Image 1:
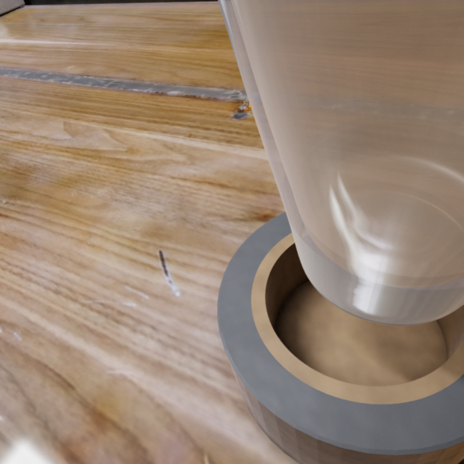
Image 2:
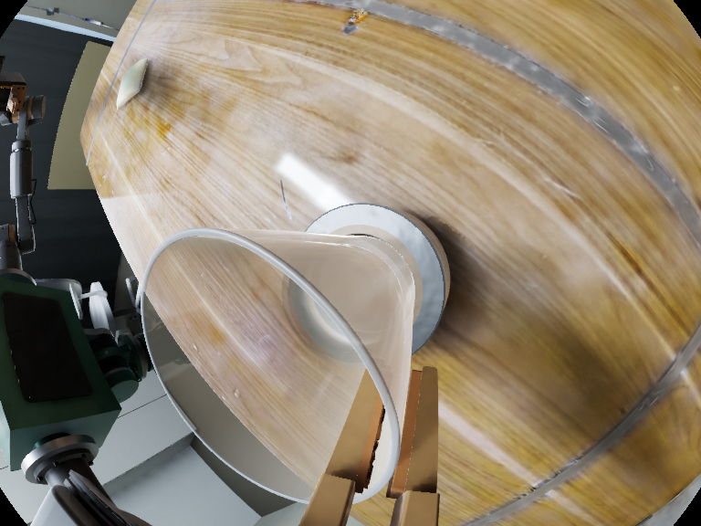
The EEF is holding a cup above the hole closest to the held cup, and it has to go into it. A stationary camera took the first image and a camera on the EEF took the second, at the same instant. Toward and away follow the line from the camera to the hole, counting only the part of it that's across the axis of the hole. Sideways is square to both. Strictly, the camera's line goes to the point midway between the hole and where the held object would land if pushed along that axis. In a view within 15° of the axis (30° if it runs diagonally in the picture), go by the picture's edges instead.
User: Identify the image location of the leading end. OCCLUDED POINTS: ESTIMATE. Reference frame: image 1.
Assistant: (383, 249)
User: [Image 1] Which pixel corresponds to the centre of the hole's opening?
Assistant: (359, 292)
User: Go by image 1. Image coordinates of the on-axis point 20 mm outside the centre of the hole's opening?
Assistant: (363, 257)
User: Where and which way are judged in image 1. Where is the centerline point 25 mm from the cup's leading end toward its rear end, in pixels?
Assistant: (396, 202)
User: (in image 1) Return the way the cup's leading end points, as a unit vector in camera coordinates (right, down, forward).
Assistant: [0.14, 0.62, 0.77]
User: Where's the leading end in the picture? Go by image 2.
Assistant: (364, 287)
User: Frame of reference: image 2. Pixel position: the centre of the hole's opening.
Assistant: (358, 289)
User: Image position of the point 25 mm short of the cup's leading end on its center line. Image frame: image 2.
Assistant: (346, 302)
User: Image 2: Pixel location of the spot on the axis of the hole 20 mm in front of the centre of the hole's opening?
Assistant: (345, 296)
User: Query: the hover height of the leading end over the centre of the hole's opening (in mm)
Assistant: 16 mm
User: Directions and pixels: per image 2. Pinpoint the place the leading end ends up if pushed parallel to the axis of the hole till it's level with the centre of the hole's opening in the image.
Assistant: (373, 282)
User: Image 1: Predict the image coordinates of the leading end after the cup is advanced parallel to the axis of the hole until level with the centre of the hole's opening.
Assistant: (379, 276)
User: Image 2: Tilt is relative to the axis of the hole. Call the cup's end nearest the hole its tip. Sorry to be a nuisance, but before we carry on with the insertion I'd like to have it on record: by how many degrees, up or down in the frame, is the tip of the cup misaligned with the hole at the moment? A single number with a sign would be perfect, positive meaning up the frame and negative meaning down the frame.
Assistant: +6°
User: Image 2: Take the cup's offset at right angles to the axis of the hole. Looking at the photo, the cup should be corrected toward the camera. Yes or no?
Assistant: No
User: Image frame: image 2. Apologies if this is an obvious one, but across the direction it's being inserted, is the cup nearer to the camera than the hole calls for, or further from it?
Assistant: nearer
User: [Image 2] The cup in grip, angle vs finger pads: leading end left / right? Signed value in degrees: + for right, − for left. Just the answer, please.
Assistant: 9
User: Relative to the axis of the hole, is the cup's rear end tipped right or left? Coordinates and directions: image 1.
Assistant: right
